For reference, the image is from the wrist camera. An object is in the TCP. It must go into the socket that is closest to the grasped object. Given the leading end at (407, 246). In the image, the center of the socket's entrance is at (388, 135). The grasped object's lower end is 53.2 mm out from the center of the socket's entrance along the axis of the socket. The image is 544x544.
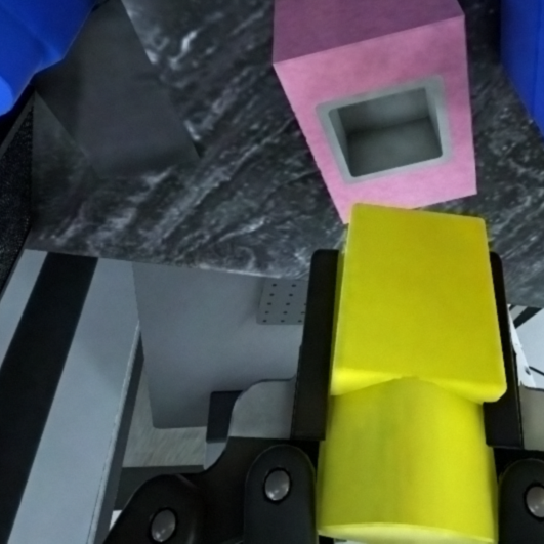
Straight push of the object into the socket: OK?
No. Tilt the object's back end 10.7 deg right, pivoting on its leading end. Roll it 18.6 deg counterclockwise, as seen from its back end. Move the object 2 mm right and 12 mm away from the camera. Then push it straight in.
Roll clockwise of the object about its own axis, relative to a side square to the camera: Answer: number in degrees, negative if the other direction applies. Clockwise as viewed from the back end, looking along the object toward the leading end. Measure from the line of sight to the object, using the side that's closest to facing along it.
+9.8
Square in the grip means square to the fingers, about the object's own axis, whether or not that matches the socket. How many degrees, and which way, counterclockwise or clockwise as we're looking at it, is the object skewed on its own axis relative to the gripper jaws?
9.5 degrees clockwise
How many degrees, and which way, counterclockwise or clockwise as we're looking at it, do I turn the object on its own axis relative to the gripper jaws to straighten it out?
9.5 degrees counterclockwise
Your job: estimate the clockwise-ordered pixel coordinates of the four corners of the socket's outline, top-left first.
(326, 110), (432, 84), (442, 156), (351, 178)
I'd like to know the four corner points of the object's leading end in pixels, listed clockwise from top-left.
(352, 201), (486, 218), (453, 283), (342, 270)
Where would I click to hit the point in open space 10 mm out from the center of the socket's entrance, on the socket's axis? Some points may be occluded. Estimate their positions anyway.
(393, 155)
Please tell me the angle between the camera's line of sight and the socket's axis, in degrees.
44.5 deg
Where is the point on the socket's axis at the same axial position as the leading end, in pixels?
(418, 267)
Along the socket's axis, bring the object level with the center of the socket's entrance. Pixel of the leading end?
(379, 112)
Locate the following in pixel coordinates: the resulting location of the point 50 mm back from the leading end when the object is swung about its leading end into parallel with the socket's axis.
(457, 479)
